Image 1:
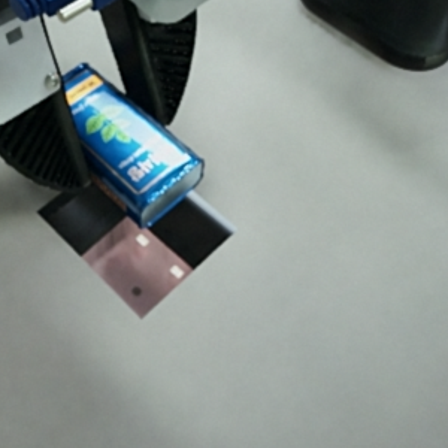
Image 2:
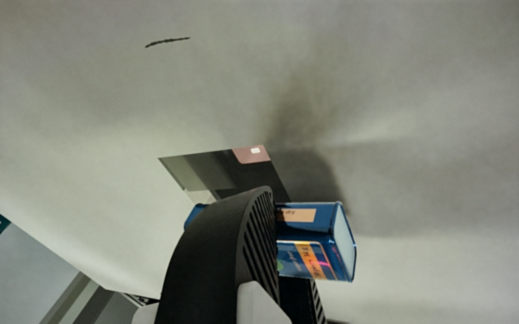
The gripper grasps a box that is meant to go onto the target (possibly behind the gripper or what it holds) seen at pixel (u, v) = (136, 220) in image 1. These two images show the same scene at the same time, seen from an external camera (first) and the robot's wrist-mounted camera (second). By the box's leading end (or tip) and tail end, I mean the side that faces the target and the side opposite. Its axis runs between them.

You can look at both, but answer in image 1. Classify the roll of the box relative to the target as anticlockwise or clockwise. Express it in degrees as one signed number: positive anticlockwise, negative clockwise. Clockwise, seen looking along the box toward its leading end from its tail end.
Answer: -0.4

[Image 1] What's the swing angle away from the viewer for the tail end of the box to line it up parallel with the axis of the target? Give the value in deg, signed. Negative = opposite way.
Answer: 0.4
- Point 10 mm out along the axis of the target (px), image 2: (222, 204)
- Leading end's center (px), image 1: (113, 153)
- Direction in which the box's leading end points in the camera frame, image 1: [-0.03, 0.62, 0.78]
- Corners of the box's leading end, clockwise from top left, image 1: (30, 125), (87, 86), (200, 183), (143, 232)
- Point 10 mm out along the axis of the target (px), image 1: (136, 209)

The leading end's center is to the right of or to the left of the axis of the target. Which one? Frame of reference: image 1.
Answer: Left

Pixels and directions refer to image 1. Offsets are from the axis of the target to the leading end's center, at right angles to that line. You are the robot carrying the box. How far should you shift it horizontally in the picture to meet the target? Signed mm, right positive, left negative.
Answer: +10 mm
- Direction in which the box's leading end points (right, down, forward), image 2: [0.32, -0.67, 0.67]
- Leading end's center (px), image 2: (273, 222)
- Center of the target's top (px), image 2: (229, 191)
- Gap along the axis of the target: 13 mm

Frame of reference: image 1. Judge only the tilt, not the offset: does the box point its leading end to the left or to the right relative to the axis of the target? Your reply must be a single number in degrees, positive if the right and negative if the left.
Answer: 0.0
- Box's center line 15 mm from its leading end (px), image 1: (112, 135)
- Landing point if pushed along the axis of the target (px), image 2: (280, 203)

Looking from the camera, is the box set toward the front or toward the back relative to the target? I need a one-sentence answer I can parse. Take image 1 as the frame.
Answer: It is set toward the back.
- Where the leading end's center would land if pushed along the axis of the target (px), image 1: (114, 169)
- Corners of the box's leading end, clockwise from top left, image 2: (199, 200), (340, 198), (357, 246), (227, 238)

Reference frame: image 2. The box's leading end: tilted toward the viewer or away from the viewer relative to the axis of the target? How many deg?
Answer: 0.0 deg
